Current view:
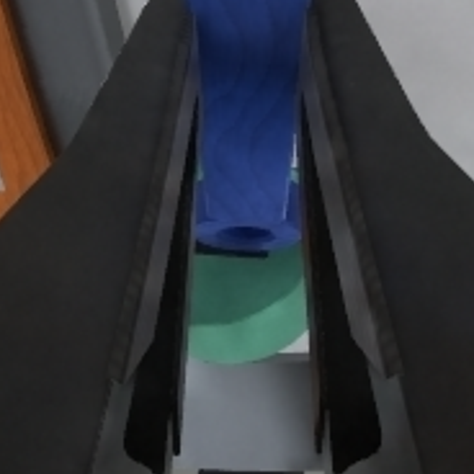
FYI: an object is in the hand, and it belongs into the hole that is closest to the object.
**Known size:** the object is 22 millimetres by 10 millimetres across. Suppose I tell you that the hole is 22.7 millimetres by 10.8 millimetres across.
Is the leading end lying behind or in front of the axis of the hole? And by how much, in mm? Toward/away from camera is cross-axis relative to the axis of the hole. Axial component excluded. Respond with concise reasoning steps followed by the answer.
Leading end at [246, 230], hole at [210, 230]
Gap along the axis ≈ 3.0 mm
Pushed straight in, it lands at [248, 235]
Its miss has a component of 17.0 px toward the viewer
Scale that way ≈ 4.08 px/mm
Offset = 17.0 / 4.08 = 4.2 mm
Answer: In front, 4.2 mm

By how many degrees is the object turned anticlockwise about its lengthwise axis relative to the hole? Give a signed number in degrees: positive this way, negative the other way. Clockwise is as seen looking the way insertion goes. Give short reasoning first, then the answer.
Across its leading end, its midline runs from [219, 229] to [274, 230]
Matched to the hole, that would run from [219, 227] to [274, 232]
So it's rolled about 5° anticlockwise
Answer: 5

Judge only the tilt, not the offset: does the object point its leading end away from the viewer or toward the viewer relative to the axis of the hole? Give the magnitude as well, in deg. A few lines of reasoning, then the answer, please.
Leading end at [246, 230]
50 mm back along its center line: [248, 131]
If it were straight, that would be at [208, 114]
The difference has a component of 26.9 px toward the viewer
At about 5.2 px/mm, that's 26.9 / 5.2 = 5.2 mm
Its back end leans asin(5.2 / 50) = 6° that way, so its leading end points away from the viewer
Answer: Away, 6°

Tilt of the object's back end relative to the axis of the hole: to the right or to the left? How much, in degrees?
Right, 5°

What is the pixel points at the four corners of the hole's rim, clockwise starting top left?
[161, 204], [267, 211], [261, 255], [152, 246]

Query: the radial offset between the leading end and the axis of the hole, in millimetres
8.2 mm
